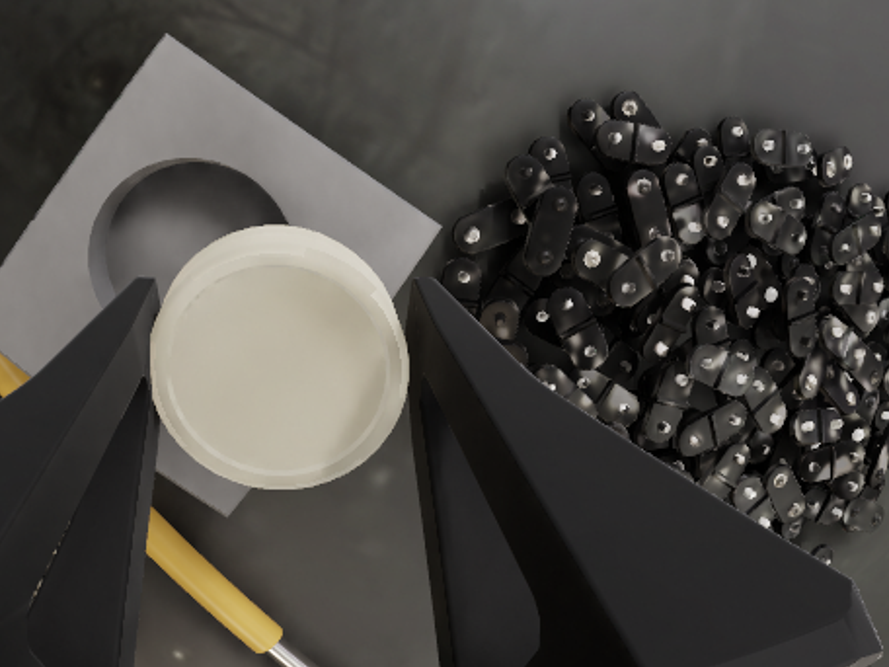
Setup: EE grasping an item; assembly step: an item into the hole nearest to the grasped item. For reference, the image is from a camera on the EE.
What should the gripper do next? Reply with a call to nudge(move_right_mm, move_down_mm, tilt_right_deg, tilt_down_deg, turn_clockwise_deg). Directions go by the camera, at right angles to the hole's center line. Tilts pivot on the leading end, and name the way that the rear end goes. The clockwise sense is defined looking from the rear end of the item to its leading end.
nudge(-18.7, -10.9, 0, -1, 0)
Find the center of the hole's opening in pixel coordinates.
(190, 262)
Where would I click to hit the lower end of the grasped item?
(279, 338)
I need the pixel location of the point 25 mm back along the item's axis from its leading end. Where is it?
(277, 374)
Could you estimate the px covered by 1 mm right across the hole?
4.8
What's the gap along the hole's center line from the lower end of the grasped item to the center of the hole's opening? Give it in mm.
Unclear from nearly end-on: probably 23 to 40 mm. A look from the side would settle it.
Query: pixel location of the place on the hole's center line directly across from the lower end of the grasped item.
(170, 274)
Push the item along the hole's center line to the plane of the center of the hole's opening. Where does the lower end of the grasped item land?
(281, 315)
